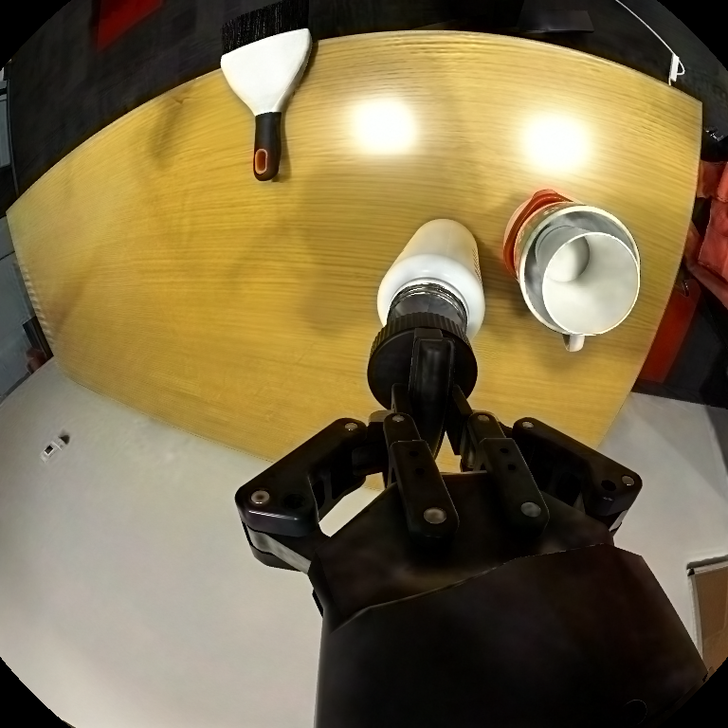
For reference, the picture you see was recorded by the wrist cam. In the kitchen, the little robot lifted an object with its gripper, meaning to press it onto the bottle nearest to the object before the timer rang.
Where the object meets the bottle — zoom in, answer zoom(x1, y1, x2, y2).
zoom(300, 240, 500, 440)
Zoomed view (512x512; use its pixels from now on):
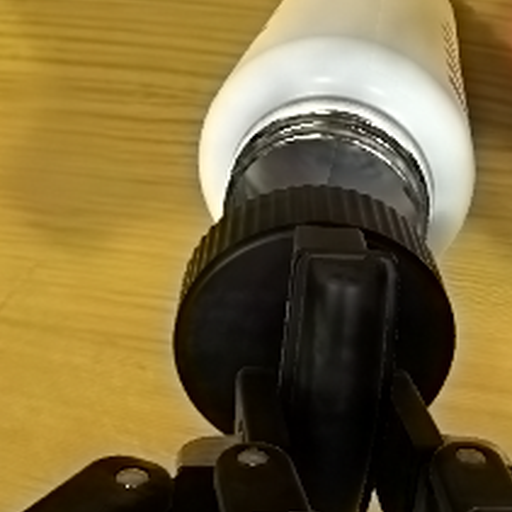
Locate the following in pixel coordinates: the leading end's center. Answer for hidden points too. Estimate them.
x=311, y=304
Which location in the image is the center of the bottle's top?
x=321, y=228
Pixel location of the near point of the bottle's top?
x=344, y=135
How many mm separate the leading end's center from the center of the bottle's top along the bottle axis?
28.7 mm
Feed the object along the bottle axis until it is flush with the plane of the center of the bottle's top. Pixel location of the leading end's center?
x=325, y=250
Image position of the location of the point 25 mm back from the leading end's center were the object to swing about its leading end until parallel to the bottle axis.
x=295, y=361
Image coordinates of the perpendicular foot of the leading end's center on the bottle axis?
x=307, y=281
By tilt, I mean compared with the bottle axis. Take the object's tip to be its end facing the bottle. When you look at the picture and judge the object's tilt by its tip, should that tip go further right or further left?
The tip should go further right.
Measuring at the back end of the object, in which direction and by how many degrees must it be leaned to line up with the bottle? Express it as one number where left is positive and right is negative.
+10°
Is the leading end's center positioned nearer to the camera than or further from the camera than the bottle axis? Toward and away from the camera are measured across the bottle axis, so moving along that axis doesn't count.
Further
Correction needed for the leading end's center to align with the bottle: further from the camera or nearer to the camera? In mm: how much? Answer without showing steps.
6.4 mm nearer
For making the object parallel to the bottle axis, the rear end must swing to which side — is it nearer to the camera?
No
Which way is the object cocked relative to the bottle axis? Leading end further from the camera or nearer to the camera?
Further
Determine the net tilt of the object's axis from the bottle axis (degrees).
11
